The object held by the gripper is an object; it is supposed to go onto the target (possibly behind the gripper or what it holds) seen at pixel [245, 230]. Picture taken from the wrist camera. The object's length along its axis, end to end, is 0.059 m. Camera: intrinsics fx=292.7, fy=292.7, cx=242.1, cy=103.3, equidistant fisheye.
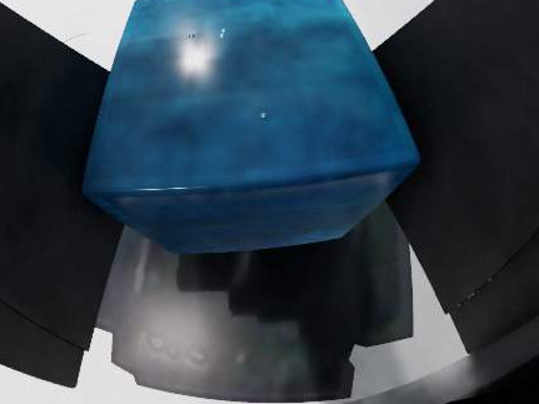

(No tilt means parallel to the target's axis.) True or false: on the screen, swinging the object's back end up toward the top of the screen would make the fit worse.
True
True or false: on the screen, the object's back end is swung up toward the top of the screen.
True
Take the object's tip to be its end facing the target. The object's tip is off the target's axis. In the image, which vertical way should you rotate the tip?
Up
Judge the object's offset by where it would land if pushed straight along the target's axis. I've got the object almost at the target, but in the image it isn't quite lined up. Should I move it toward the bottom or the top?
bottom
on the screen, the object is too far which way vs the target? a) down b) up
b
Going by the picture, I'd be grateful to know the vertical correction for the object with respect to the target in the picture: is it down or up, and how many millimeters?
Down, 19 mm
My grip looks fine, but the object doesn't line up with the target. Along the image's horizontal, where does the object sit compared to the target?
To the right of it.
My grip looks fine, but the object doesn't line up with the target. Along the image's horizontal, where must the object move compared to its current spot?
To the left of it.
